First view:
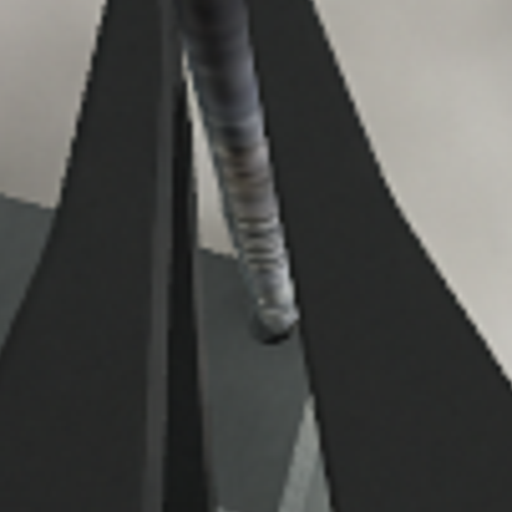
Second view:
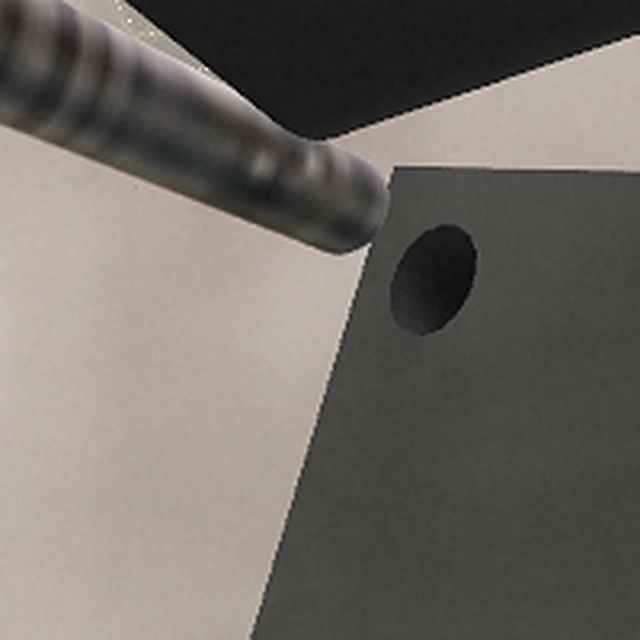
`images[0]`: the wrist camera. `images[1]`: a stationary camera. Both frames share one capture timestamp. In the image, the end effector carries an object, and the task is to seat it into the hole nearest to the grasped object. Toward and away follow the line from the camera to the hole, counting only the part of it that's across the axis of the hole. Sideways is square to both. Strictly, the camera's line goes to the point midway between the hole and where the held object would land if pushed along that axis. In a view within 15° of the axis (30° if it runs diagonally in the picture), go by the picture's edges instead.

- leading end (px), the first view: (278, 307)
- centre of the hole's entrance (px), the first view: (271, 317)
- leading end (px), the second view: (361, 213)
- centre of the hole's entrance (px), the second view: (432, 280)
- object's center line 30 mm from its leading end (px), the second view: (92, 91)
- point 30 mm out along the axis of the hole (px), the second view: (196, 171)
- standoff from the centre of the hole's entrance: 11.4 mm
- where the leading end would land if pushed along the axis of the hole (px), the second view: (444, 253)
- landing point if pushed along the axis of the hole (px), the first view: (283, 323)
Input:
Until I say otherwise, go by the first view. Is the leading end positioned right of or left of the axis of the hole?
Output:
right
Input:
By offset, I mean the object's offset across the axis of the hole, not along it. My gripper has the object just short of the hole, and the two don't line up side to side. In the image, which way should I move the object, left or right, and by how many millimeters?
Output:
Left, 2.0 mm
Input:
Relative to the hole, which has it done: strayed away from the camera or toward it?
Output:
toward
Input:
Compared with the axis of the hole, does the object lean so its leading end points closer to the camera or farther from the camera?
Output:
closer
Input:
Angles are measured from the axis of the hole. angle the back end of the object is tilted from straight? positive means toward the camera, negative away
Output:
-2°
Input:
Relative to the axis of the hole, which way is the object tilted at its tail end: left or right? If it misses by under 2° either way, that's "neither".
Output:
neither
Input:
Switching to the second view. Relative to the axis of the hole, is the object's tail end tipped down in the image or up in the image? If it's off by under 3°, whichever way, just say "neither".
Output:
neither
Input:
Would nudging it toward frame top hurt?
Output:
Yes
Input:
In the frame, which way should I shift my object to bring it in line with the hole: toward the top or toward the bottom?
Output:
bottom
